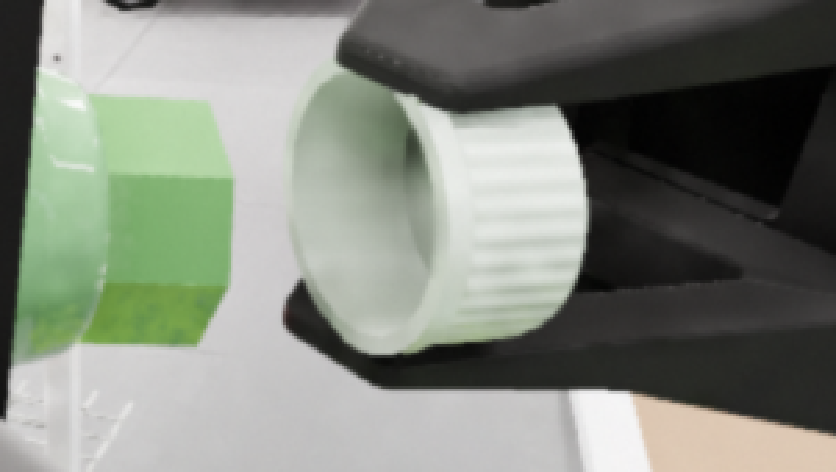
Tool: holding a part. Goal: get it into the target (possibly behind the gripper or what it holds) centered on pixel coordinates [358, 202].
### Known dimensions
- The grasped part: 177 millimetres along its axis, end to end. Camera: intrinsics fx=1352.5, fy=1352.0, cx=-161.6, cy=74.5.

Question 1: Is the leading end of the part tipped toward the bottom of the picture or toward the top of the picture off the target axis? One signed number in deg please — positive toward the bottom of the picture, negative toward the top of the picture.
7.0

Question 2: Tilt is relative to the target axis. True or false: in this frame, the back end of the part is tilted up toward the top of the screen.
True

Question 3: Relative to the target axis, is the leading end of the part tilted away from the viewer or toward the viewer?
Toward
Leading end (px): [184, 218]
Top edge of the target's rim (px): [340, 71]
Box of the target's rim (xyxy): [293, 71, 438, 336]
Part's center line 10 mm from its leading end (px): [91, 214]
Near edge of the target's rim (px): [436, 195]
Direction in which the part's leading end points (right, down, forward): [0.99, 0.05, 0.12]
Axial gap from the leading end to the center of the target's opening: 19.7 mm
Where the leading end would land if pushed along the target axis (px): [356, 202]
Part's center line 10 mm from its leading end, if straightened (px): [93, 226]
